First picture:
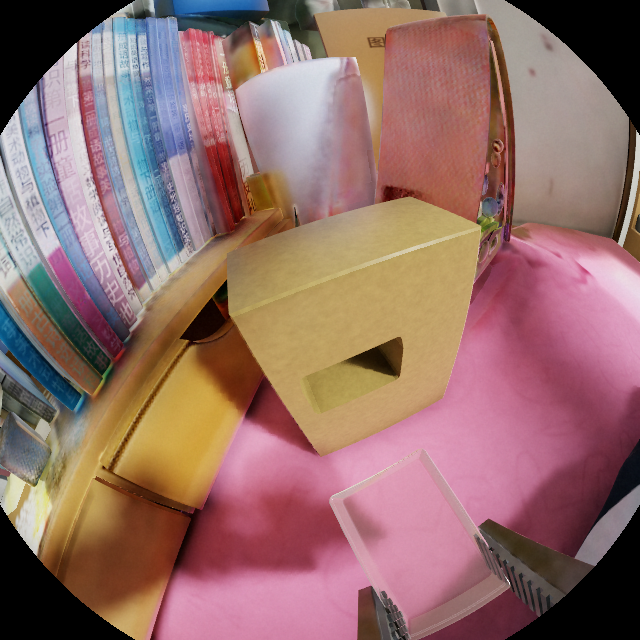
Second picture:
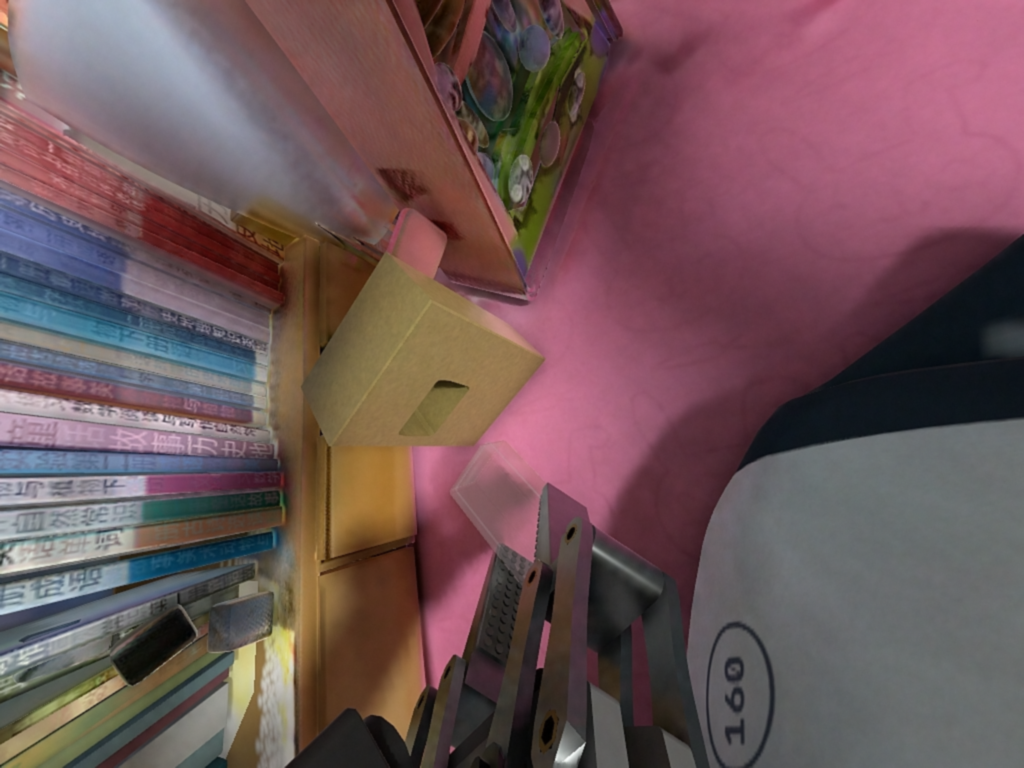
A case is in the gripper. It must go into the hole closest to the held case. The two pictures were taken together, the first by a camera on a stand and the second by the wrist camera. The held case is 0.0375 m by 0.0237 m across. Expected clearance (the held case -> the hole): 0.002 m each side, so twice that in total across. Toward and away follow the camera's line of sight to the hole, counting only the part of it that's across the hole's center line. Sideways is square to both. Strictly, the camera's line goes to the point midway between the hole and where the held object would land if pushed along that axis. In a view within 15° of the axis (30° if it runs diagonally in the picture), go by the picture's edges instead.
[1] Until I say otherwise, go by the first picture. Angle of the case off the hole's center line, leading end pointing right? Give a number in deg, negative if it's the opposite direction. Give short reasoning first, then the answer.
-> Leading end at (377,475)
30 mm back along its center line: (416,542)
If it were straight, that would be at (413,545)
The difference has a component of 4.0 px right
At about 3.03 px/mm, that's 4.0 / 3.03 = 1.3 mm
Its rear end leans asin(1.3 / 30) = 2° that way, so its leading end points left
Answer: -2
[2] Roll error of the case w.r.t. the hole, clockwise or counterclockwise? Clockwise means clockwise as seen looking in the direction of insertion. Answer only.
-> Counterclockwise
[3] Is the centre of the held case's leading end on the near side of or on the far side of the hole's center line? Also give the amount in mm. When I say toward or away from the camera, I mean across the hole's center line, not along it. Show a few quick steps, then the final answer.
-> The first picture: leading end at (377,475), hole at (356,379)
The second picture: leading end at (476,463), hole at (435,410)
Let g be the gap along the axis, d the offset away from the first picture's camera, and s the offset to the right in the first picture
s ≈ -9.7 mm
In the first picture it looks 35.6 mm out along the axis: 0.84 g + 0.54 d + 0.03 s = 35.6
In the second picture it looks 0.7 mm across the axis (right is positive): 0.61 d + 0.79 s = 0.7
Solving: g = 33.9 mm, d = 13.7 mm
Answer: 13.7 mm to the far side
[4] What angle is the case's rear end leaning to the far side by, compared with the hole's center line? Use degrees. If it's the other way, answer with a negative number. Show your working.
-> If it were straight, the case would be seen about 78° from end-on
It's seen about 82° from end-on
Its rear end leans 82 - 78 = 4° to the far side, so its leading end points to the near side
Answer: 4
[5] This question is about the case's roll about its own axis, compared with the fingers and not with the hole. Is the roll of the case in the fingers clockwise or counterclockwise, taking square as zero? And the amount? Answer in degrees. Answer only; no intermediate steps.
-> 1 degree counterclockwise
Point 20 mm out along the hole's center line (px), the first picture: (380,421)
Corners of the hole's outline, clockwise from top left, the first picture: (296,379), (403,334), (401,377), (314,415)
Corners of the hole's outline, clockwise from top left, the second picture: (439,378), (471,386), (432,436), (396,435)
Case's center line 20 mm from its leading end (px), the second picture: (499,490)
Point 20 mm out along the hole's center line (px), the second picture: (453,435)
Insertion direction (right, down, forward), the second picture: [-0.60, -0.64, 0.48]
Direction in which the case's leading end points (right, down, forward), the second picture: [-0.66, -0.61, 0.44]
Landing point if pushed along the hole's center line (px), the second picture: (445,421)
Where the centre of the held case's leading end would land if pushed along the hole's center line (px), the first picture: (343,405)
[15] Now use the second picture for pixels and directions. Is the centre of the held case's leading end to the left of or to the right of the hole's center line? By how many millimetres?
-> 0.7 mm right
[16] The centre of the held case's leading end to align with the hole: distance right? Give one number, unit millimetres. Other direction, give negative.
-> -0.7
